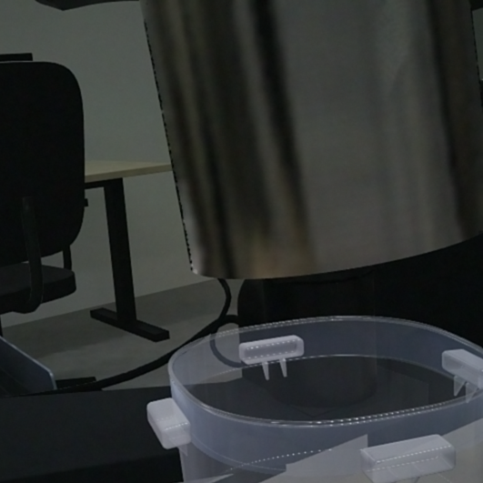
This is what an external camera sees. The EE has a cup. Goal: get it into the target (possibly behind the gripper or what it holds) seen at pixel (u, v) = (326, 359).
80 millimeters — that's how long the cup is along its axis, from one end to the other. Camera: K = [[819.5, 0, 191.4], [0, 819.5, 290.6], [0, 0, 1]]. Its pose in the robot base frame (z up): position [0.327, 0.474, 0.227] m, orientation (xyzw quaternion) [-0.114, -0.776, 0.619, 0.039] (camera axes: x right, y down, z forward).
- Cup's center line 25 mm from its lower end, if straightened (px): [333, 130]
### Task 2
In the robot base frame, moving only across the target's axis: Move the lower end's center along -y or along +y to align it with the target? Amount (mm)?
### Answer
10 mm -y
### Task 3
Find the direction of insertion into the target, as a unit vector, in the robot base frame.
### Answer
[0.00, 0.00, -1.00]
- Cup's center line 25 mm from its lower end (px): [321, 131]
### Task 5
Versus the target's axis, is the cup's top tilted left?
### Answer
Yes
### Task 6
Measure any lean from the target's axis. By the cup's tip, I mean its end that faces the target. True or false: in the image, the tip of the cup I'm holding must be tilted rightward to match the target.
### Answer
False
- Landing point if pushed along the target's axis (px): [343, 371]
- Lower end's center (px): [338, 239]
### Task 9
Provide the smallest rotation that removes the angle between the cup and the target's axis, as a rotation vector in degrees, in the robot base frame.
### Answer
[-3, -6, 0]
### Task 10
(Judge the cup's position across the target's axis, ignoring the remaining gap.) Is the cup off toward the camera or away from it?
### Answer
toward
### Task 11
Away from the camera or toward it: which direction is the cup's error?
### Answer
Toward the camera.
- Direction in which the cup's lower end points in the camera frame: [0.19, 0.96, 0.20]
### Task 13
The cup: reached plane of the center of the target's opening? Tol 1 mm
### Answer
No
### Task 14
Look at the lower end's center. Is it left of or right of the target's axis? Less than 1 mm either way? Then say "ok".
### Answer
Right
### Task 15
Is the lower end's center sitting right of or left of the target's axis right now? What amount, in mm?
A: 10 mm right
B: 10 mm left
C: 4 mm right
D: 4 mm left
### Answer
C
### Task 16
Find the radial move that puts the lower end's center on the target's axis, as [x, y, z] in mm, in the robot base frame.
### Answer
[0.2, -9.8, 0.0]
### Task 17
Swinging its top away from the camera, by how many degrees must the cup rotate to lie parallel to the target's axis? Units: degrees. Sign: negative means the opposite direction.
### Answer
-1
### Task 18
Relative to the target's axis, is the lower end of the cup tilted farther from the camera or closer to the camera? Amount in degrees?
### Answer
1 degree closer
